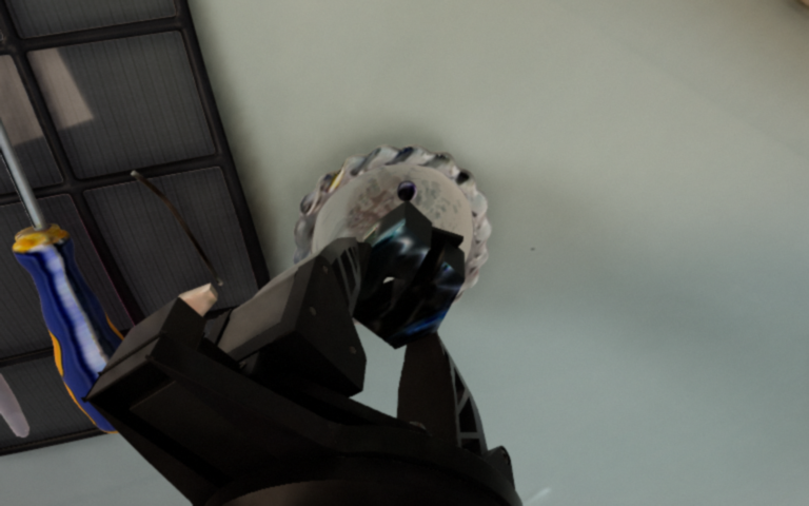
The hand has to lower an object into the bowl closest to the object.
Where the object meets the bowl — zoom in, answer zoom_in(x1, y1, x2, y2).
zoom_in(250, 90, 610, 450)
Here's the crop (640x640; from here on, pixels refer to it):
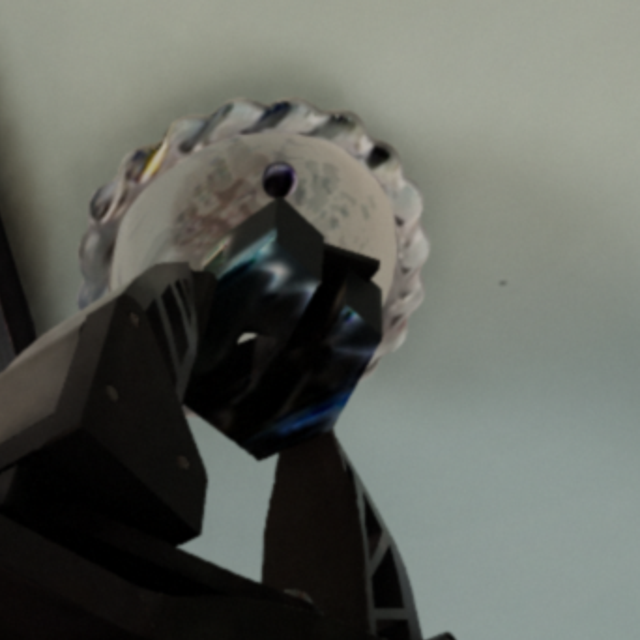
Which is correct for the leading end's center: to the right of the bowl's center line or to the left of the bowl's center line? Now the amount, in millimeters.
1.0 mm right
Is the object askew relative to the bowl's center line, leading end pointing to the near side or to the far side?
near side
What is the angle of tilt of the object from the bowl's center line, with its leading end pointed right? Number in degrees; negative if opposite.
16
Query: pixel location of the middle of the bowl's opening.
[258, 276]
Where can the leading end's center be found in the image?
[275, 314]
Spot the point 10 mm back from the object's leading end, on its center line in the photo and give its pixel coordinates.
[271, 340]
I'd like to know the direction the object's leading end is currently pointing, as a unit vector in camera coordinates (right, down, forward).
[0.09, -0.57, 0.82]
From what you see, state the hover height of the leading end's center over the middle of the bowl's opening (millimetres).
20.9
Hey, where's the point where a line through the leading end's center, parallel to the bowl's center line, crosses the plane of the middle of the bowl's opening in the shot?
[262, 275]
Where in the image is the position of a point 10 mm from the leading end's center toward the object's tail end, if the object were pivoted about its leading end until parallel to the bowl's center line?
[282, 334]
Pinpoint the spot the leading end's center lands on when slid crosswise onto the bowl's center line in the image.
[271, 314]
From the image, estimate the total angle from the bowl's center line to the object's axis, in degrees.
17
